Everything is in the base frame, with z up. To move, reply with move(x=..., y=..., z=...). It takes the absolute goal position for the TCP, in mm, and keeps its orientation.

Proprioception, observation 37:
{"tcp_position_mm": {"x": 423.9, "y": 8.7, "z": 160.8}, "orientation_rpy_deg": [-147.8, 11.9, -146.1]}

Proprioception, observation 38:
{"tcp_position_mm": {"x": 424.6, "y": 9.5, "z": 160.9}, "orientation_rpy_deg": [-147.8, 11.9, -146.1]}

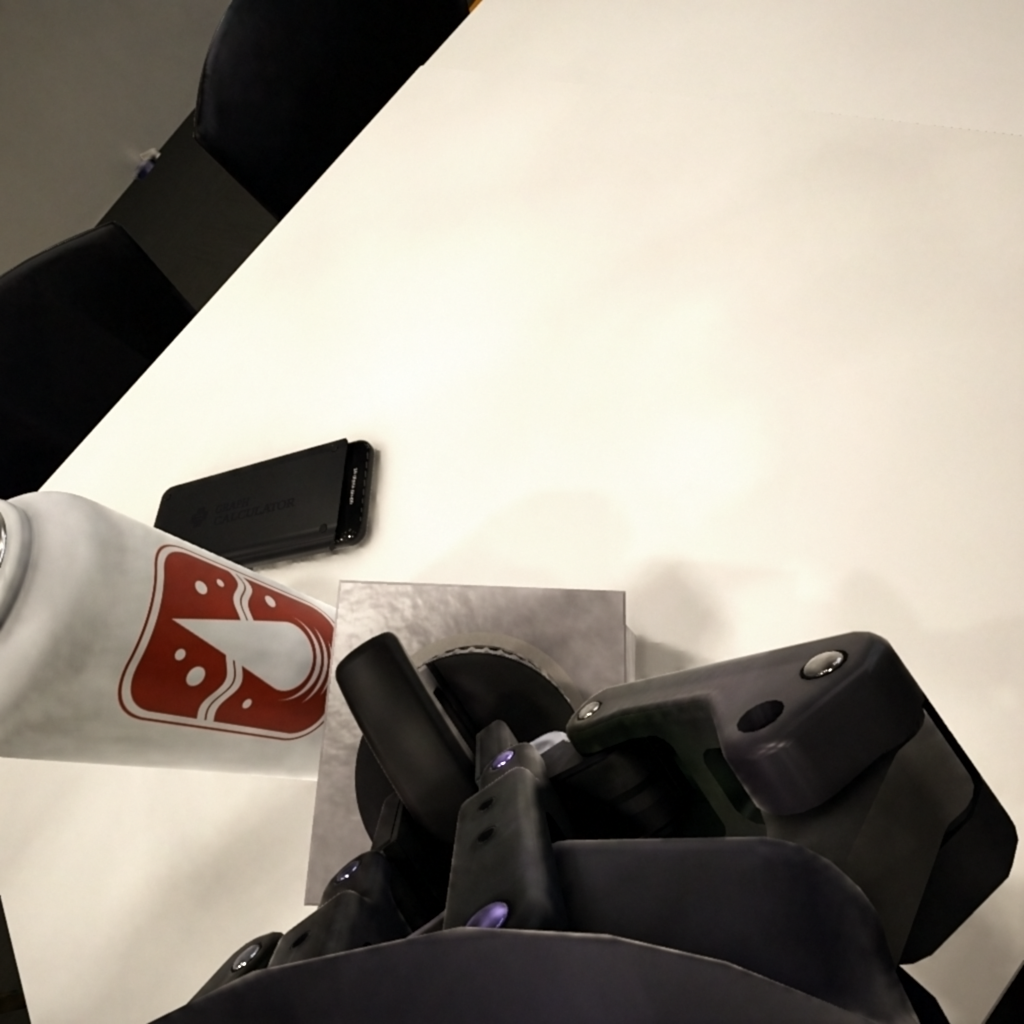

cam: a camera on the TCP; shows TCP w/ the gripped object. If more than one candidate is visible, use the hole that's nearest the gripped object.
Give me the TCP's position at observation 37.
{"x": 423.9, "y": 8.7, "z": 160.8}
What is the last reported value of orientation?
[-147.8, 11.9, -146.1]
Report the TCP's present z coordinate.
160.9 mm
